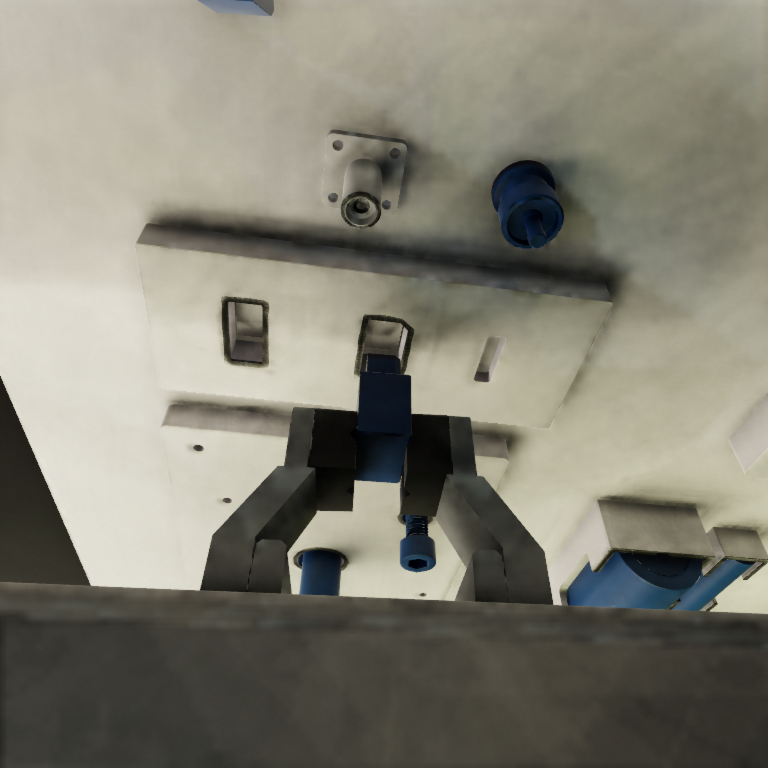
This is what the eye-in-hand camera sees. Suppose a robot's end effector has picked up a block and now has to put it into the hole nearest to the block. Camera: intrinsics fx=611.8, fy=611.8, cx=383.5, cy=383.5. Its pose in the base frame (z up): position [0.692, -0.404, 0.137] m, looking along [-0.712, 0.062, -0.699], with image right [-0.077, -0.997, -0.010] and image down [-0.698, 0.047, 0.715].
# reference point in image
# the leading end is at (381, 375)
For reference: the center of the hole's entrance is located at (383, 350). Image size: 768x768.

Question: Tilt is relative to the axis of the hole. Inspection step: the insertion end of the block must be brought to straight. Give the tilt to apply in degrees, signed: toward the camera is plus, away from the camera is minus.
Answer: -6°
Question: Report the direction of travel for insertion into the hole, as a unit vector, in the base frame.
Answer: [0.00, 0.00, -1.00]
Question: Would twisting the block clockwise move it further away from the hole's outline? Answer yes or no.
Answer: No
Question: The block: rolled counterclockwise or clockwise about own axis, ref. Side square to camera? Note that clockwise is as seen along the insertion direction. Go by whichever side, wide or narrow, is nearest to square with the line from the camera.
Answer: clockwise
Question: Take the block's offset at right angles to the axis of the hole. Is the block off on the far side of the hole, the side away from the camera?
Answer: No
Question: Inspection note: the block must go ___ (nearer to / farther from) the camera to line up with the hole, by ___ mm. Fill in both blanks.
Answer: Farther from, 2.6 mm
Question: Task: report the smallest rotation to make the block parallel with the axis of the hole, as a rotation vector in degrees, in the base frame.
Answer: [1, 6, 0]
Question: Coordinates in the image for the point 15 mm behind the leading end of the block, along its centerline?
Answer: (379, 424)
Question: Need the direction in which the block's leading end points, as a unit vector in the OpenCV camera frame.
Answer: [0.02, -0.78, 0.62]
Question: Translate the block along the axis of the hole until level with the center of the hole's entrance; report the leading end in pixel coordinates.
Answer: (381, 342)
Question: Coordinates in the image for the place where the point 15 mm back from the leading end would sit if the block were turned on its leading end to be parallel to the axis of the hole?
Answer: (380, 420)
